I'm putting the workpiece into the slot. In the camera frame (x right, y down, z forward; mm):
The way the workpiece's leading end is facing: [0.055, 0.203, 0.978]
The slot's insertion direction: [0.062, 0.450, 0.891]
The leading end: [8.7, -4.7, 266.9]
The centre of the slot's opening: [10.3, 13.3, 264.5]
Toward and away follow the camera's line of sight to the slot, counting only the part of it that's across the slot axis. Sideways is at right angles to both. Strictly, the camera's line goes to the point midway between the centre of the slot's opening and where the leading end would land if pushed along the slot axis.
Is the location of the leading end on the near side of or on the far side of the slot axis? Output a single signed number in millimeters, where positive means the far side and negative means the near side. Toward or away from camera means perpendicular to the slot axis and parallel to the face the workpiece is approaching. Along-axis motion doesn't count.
17.2

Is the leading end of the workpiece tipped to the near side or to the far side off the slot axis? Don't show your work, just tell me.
Far side

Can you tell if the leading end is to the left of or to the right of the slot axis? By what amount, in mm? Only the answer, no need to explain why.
Left, 0.4 mm
